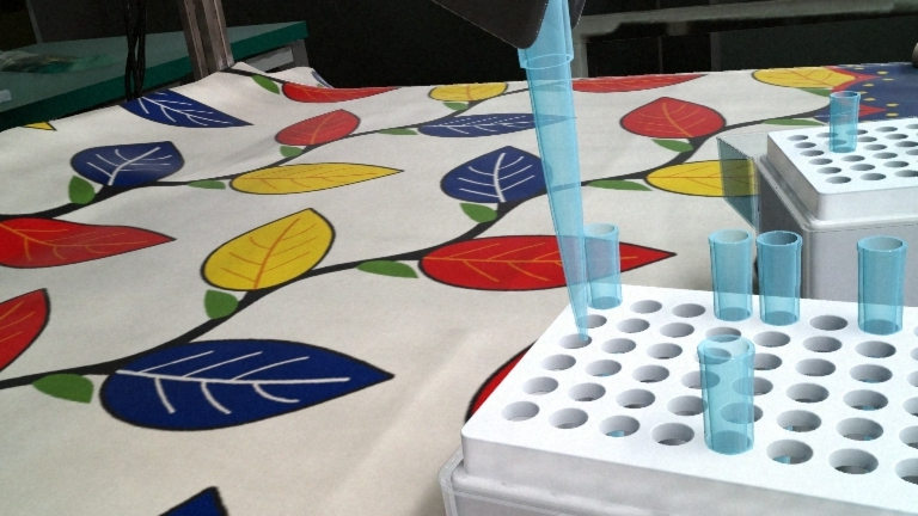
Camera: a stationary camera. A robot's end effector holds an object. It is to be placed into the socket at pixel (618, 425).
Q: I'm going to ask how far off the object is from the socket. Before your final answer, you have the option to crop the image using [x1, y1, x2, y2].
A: [420, 160, 770, 510]
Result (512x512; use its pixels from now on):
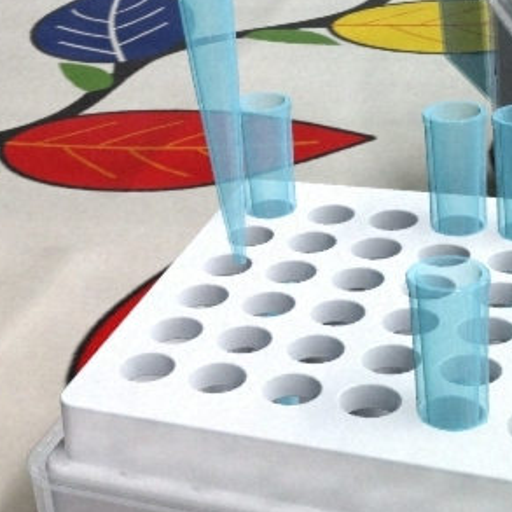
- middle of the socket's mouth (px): (290, 387)
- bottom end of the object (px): (240, 261)
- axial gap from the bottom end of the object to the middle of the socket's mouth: 0.020 m
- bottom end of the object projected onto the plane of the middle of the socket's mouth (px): (252, 400)
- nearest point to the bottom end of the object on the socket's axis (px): (280, 250)
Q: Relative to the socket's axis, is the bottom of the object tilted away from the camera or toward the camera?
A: away
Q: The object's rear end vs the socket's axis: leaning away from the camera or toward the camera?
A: toward
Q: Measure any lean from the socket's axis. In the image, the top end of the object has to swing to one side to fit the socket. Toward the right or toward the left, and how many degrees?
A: Toward the right, 2.2°
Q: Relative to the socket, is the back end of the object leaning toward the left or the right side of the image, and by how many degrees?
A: Toward the left side, 2.2 degrees
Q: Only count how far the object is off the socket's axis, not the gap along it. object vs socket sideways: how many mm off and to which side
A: 5 mm, left
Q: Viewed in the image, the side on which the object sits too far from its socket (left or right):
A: Left
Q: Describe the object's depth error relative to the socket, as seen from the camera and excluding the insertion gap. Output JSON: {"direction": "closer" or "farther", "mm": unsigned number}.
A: {"direction": "closer", "mm": 2}
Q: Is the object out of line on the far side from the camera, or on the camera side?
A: On the camera side, 2 mm.
